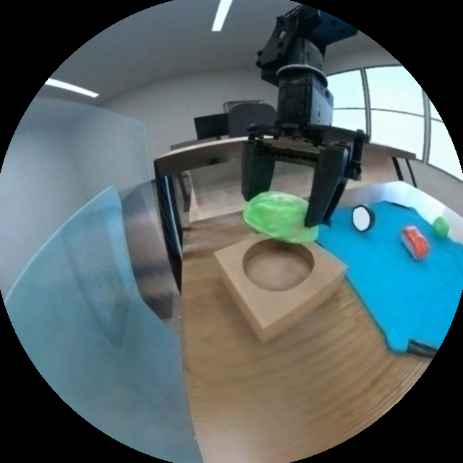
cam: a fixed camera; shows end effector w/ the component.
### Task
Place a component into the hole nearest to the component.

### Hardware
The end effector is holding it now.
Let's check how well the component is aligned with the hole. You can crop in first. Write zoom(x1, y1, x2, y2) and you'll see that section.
zoom(220, 160, 390, 330)
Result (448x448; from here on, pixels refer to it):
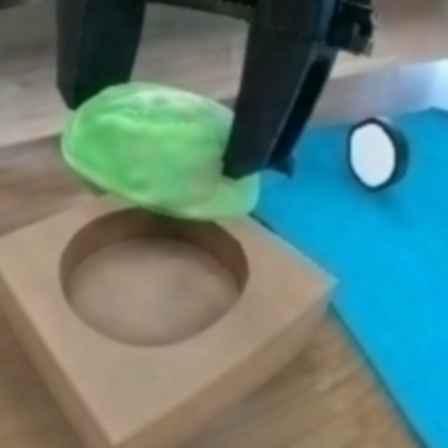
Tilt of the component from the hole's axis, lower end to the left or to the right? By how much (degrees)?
16° left
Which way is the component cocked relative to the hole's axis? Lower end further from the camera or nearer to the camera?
Nearer
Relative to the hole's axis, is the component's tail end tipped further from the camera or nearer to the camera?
Further
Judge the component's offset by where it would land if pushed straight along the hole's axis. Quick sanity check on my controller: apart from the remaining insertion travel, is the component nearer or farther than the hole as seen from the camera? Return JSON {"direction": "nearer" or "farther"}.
{"direction": "farther"}
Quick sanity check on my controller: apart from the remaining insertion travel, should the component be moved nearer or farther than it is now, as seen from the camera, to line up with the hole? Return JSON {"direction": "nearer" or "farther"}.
{"direction": "nearer"}
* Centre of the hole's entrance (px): (153, 264)
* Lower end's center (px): (157, 177)
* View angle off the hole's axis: 46°
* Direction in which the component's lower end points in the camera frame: [-0.21, 0.91, 0.36]
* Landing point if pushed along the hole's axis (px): (154, 247)
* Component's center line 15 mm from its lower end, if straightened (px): (157, 133)
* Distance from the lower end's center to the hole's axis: 8.3 mm
